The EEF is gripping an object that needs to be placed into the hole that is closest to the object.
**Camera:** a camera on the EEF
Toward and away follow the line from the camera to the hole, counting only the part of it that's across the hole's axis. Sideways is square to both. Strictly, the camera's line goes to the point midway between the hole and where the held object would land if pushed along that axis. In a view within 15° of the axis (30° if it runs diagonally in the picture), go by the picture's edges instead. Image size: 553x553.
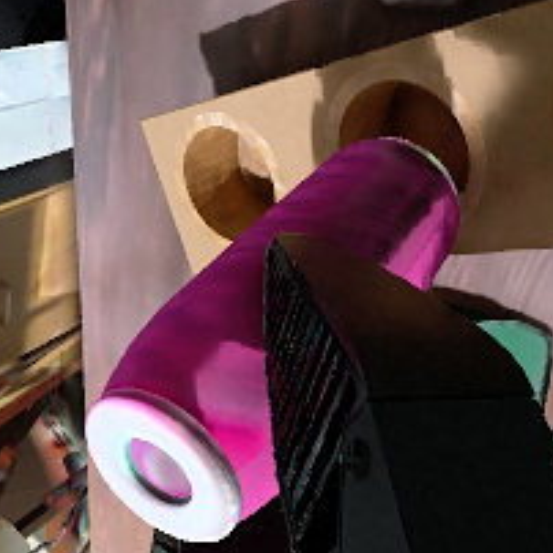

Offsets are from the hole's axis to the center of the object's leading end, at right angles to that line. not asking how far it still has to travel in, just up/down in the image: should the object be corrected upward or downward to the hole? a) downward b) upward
b
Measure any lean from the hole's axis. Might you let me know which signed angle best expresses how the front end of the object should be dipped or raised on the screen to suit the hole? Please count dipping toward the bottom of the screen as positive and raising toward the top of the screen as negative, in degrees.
+8.9°
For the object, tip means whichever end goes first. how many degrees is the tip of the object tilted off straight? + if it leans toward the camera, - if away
-2.4°
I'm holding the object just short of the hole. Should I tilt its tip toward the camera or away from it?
Toward the camera.
